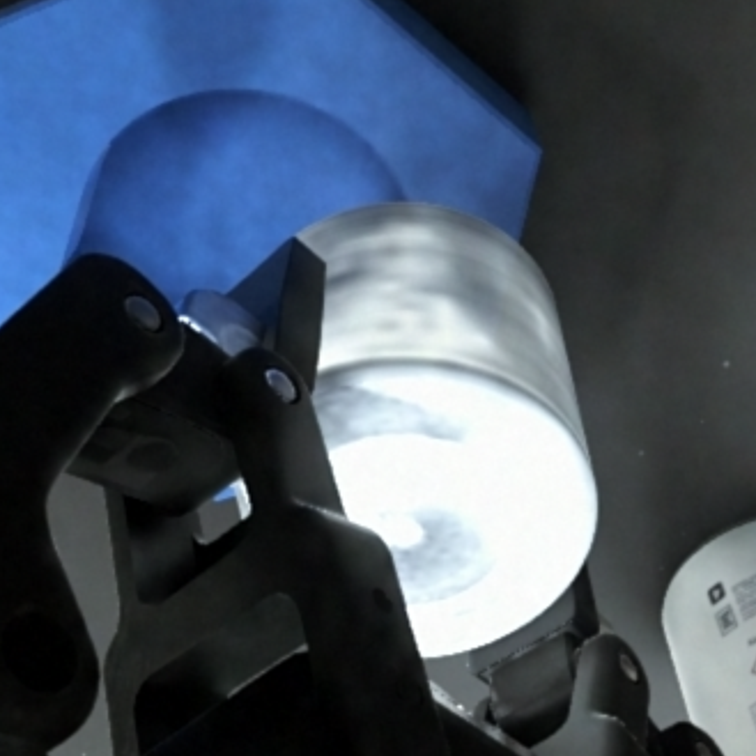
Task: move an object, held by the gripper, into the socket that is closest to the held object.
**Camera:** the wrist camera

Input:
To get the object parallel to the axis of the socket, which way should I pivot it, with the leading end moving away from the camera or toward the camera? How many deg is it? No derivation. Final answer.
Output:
Away, 3°

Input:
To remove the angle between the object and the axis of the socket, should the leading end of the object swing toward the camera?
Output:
No

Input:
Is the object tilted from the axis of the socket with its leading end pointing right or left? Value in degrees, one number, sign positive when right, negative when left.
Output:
-1

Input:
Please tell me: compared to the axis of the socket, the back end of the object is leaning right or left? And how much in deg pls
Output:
Right, 1°

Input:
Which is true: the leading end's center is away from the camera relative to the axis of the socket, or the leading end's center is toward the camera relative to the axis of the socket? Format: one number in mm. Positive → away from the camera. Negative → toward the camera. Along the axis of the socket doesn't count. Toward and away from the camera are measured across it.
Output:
9.9
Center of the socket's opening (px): (236, 257)
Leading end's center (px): (389, 347)
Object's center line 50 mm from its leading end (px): (384, 533)
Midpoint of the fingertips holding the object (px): (399, 384)
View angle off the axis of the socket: 27°
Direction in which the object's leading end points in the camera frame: [-0.01, -0.59, 0.80]
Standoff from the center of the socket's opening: 4.9 mm
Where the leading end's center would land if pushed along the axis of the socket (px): (389, 334)
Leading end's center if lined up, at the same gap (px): (232, 269)
